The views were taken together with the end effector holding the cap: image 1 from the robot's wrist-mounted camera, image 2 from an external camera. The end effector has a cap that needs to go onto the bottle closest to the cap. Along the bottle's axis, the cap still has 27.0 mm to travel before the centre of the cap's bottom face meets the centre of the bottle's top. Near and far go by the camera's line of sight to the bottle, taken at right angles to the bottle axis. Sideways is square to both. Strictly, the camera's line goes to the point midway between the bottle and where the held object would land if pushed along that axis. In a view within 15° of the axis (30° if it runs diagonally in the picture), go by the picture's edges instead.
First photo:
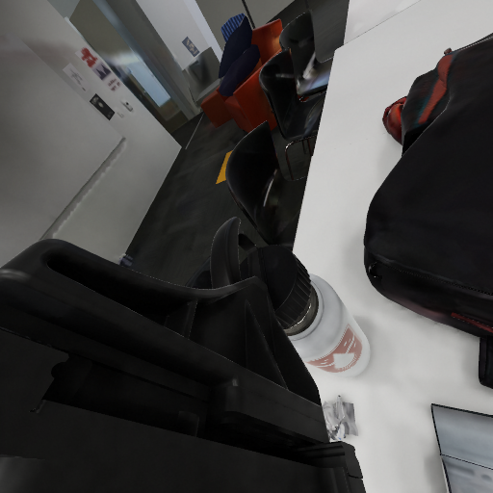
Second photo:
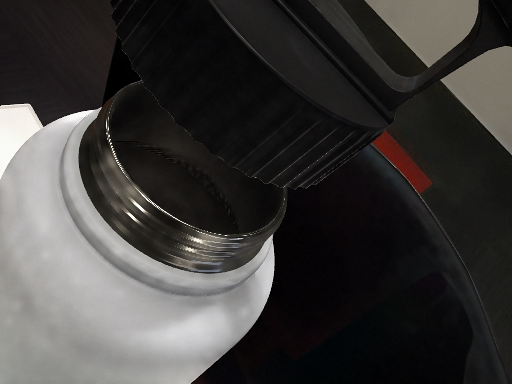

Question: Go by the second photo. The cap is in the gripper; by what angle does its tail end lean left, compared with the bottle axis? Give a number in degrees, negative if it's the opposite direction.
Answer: -8
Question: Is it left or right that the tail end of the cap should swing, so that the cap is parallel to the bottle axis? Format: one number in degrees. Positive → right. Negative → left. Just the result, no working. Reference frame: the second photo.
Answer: -8
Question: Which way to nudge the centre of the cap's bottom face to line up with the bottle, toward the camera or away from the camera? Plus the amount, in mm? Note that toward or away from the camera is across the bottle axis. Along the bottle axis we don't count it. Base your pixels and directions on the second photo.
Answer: away, 3.1 mm
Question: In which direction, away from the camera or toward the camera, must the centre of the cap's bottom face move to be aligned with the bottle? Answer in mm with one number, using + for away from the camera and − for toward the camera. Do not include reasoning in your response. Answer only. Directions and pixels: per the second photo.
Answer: 3.1
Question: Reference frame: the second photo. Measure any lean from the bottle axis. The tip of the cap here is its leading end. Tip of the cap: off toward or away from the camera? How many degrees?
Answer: Toward, 5°
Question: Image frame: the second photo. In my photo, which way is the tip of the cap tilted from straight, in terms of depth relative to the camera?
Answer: Toward the camera
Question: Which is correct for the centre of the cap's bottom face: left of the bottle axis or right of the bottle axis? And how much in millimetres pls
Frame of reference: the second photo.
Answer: left, 5.9 mm
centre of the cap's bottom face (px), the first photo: [274, 292]
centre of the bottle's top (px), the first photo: [282, 299]
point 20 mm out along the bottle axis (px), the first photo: [272, 291]
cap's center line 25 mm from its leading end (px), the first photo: [256, 278]
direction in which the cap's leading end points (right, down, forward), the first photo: [0.62, 0.56, 0.54]
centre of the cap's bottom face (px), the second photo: [231, 75]
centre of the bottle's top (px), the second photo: [203, 152]
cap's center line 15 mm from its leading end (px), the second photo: [271, 33]
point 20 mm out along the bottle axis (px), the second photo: [239, 103]
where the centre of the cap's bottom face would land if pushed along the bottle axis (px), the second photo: [182, 145]
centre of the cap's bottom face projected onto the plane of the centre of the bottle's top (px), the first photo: [286, 303]
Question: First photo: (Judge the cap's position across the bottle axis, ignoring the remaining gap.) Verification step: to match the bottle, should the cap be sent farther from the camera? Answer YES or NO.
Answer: YES
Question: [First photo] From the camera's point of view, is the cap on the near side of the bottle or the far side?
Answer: The near side.
